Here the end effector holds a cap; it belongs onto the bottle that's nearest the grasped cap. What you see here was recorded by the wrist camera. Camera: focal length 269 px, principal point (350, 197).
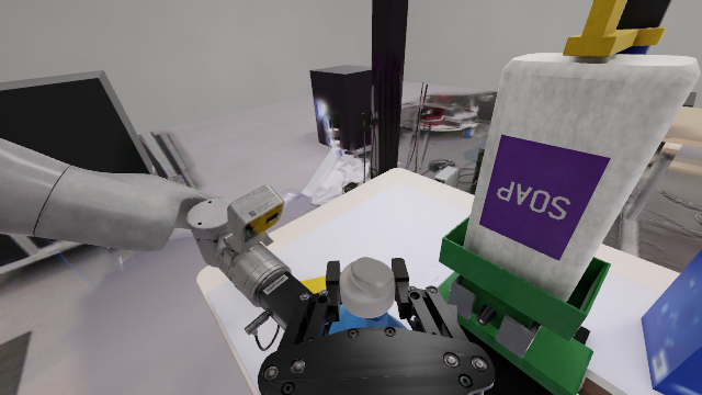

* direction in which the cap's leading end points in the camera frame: [0.06, 0.84, 0.55]

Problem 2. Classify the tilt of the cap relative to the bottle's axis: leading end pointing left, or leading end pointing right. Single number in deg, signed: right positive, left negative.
0
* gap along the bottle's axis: 29.6 mm

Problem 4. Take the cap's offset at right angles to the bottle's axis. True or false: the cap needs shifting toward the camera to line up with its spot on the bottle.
False
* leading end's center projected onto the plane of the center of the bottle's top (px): (368, 321)
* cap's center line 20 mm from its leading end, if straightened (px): (366, 271)
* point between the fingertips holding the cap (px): (366, 274)
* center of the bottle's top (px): (375, 311)
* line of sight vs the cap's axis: 37°

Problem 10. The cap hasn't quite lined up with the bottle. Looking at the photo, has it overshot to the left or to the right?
It has overshot to the left.
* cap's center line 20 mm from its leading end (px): (366, 271)
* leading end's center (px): (367, 293)
